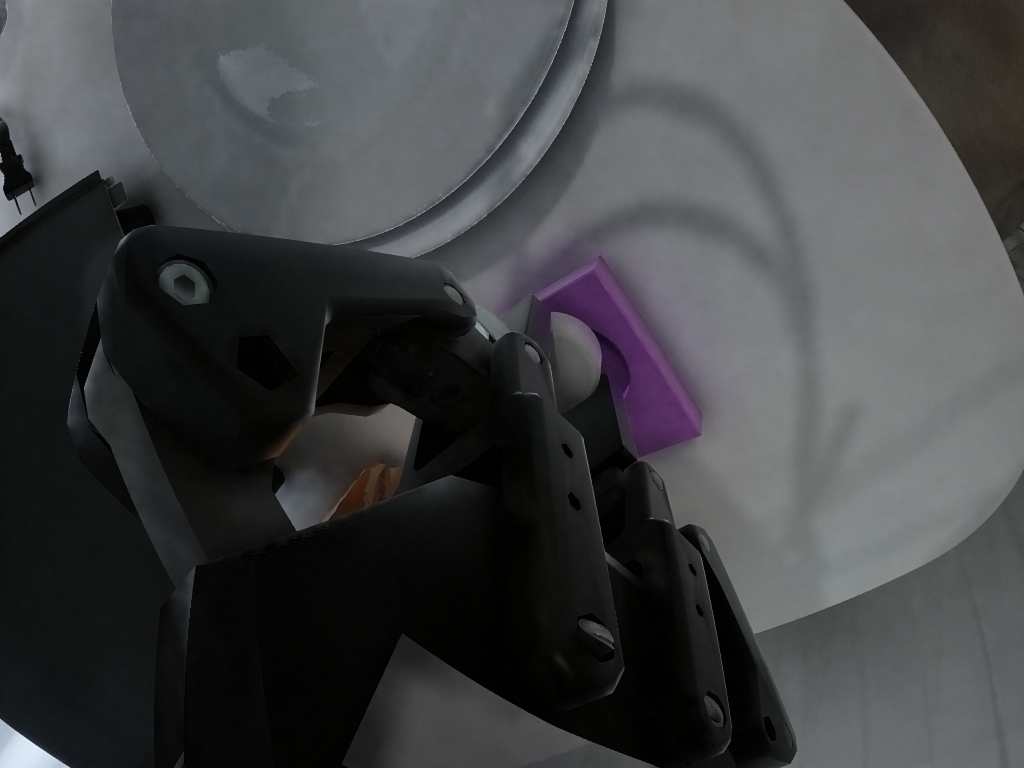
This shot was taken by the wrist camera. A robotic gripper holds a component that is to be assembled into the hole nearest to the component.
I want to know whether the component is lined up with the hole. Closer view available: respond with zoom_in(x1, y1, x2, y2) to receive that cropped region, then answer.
zoom_in(460, 220, 710, 470)
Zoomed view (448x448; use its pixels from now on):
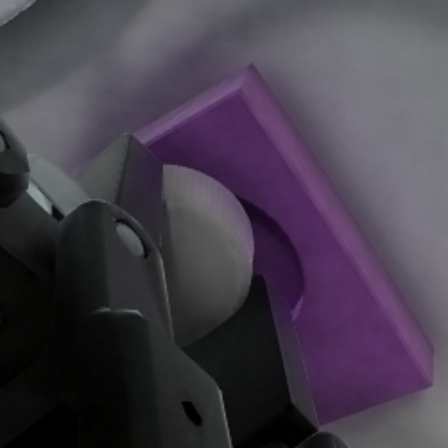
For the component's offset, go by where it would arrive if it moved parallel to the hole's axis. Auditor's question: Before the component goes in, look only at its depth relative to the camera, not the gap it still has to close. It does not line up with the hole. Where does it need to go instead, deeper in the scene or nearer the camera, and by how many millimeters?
Deeper in the scene, 6 mm
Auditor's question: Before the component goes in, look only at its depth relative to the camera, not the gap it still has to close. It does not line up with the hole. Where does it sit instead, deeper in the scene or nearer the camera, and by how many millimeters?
Nearer the camera, 6 mm
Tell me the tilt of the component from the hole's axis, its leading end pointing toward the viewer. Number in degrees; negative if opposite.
-5
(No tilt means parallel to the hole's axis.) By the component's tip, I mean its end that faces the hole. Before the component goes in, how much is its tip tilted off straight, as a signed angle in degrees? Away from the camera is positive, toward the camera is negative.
+5°
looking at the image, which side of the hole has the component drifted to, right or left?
left
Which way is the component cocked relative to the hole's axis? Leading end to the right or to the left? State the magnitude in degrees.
Left, 11°
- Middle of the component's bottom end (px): (162, 245)
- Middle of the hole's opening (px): (203, 277)
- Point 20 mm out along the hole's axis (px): (173, 349)
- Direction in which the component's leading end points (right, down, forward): [0.11, -0.56, 0.82]
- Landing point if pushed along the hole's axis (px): (170, 230)
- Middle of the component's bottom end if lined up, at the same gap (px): (196, 293)
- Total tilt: 12°
